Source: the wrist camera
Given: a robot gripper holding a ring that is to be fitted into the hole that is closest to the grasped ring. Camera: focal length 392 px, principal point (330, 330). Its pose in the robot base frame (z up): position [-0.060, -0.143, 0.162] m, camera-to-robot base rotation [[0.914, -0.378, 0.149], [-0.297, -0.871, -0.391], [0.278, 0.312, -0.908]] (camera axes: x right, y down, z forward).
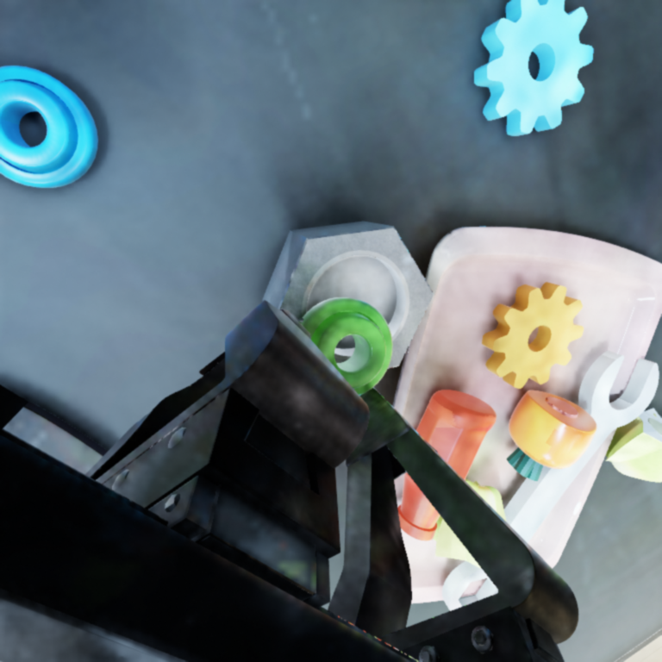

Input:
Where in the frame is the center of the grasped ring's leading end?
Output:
(339, 346)
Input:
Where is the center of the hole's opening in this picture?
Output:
(357, 308)
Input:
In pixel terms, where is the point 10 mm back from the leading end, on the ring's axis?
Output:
(349, 352)
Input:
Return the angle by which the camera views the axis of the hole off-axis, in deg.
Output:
25
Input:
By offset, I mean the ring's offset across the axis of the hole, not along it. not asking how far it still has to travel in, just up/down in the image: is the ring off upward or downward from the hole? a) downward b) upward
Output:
a
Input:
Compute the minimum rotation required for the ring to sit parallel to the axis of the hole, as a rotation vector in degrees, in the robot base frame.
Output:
[9, -6, 0]
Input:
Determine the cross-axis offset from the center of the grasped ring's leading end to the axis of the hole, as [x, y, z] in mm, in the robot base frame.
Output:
[12.7, 7.4, 0.0]
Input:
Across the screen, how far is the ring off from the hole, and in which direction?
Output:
9.7 mm to the left
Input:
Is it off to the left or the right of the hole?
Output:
left
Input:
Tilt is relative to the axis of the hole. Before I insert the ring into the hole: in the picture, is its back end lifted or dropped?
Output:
Lifted
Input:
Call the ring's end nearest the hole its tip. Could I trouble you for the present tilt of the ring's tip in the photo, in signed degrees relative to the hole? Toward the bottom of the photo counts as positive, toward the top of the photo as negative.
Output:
+10°
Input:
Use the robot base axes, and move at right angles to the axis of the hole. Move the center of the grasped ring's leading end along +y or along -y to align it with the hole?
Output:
+y
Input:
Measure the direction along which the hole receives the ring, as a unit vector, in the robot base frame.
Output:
[0.00, 0.00, -1.00]
